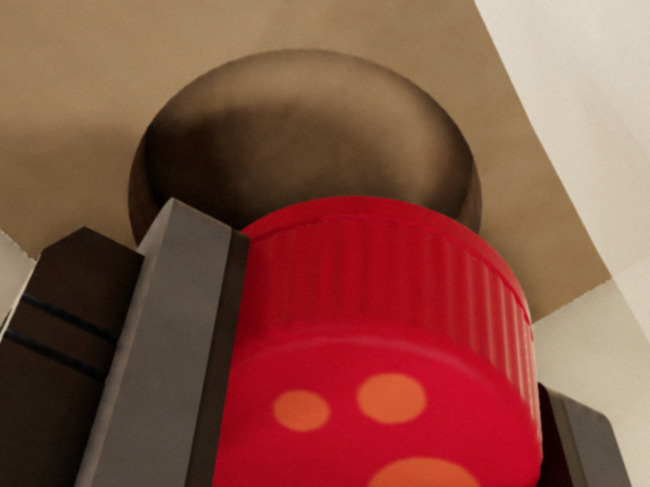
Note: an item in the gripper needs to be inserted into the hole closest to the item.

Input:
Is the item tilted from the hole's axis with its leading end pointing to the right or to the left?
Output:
Right
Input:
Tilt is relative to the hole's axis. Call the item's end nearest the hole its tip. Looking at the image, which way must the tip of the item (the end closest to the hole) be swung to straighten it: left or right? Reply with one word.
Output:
left
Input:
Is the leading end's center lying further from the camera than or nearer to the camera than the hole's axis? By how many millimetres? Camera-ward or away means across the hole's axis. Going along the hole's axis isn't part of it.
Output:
Further, 6.4 mm
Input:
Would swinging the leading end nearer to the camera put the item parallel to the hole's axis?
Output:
No
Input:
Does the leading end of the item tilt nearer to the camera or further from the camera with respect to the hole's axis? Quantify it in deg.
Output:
Nearer, 4.1°
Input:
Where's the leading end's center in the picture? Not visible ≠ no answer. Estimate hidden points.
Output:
(360,333)
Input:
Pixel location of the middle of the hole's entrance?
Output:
(305,213)
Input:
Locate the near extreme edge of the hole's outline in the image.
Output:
(307,48)
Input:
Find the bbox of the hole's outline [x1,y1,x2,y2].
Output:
[128, 48, 482, 353]
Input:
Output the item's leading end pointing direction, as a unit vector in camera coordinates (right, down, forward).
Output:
[0.07, -0.56, 0.82]
